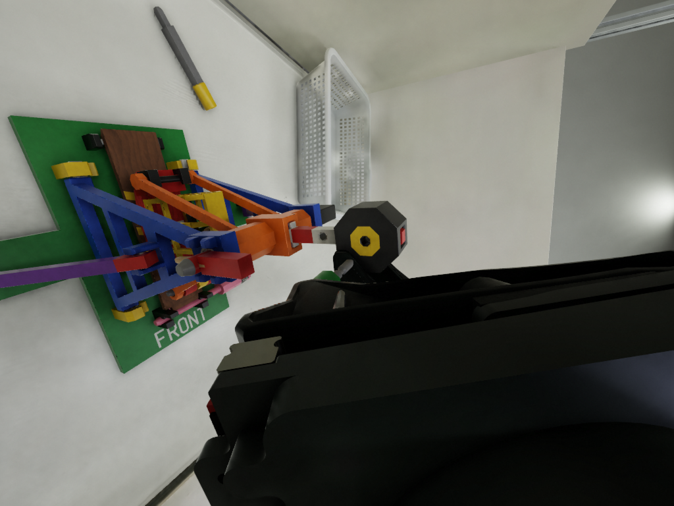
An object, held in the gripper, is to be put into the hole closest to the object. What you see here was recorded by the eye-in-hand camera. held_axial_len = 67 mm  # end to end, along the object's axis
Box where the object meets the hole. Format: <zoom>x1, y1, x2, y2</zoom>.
<zoom>310, 200, 410, 300</zoom>
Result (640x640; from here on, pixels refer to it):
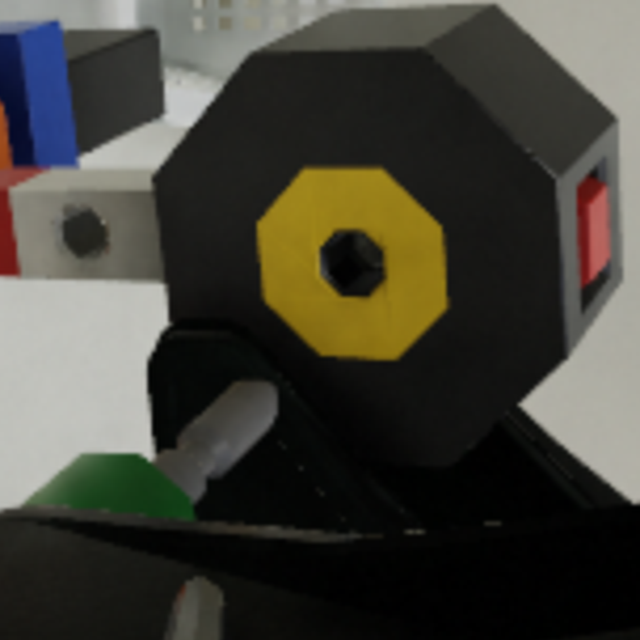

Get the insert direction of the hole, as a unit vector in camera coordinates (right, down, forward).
[0.44, -0.34, 0.83]

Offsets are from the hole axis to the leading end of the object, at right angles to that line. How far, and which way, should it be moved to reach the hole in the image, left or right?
5 mm right

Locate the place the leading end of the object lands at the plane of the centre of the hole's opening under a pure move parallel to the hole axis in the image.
(304, 355)

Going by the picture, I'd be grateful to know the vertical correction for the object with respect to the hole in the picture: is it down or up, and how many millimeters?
Up, 12 mm

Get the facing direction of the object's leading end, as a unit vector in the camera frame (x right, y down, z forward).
[0.43, -0.35, 0.83]

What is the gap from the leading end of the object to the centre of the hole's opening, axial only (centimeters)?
1.2 cm

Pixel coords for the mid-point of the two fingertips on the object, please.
(120, 624)

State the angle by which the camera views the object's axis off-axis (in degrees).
33 deg

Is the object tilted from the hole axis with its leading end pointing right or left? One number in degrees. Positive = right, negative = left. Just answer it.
0

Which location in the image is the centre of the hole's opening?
(350, 264)

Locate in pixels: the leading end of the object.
(265, 392)
